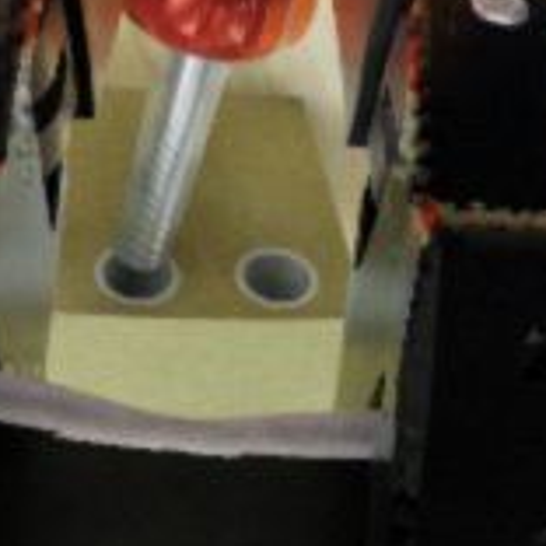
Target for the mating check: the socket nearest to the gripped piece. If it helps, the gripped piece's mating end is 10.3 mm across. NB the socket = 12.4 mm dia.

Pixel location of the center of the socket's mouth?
(137, 273)
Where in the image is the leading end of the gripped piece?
(140, 250)
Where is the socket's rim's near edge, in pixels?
(134, 298)
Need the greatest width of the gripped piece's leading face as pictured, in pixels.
59 px
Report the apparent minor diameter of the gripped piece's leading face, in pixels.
42 px
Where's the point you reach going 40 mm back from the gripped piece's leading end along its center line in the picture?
(191, 70)
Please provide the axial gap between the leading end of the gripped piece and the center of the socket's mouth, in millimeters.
4 mm
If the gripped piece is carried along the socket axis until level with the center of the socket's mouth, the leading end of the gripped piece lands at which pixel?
(138, 266)
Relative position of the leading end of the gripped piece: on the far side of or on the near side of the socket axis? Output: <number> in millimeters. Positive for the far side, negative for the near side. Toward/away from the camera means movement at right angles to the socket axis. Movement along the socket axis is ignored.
2
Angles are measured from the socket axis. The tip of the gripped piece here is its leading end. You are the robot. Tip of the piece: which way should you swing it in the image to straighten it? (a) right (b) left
a
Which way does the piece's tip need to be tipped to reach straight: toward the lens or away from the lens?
Toward the lens, by 2.6°.
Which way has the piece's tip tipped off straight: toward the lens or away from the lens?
Away from the lens, by 2.6°.
